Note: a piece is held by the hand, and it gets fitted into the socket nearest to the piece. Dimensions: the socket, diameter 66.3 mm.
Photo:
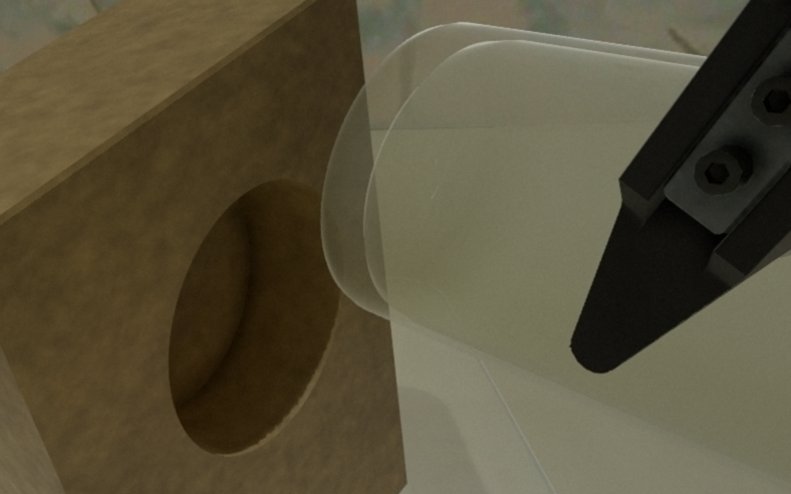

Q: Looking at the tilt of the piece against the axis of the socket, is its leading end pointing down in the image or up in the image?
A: Up
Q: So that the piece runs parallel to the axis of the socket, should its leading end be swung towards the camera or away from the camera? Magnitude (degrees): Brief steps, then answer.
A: If it were straight, the piece would be seen about 62° from end-on
It's seen about 55° from end-on
Its rear end leans 62 - 55 = 7° towards the camera, so its leading end points away from the camera
Answer: 7° towards
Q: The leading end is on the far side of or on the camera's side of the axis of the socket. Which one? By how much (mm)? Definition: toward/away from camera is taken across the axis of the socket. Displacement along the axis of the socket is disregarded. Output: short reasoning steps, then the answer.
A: Leading end at (411,172), socket at (264,322)
Gap along the axis ≈ 22.1 mm
Pushed straight in, it lands at (327,159)
Its miss has a component of 22.6 px away from the camera
Scale that way ≈ 2.37 px/mm
Offset = 22.6 / 2.37 = 9.5 mm
Answer: 9.5 mm to the far side
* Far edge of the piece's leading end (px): (479,197)
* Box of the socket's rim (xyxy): [168, 179, 343, 455]
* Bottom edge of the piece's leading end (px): (364,300)
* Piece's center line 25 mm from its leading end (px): (511,201)
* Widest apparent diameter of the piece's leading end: 287 px
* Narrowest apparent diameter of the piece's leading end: 160 px
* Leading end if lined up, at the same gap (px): (344,346)
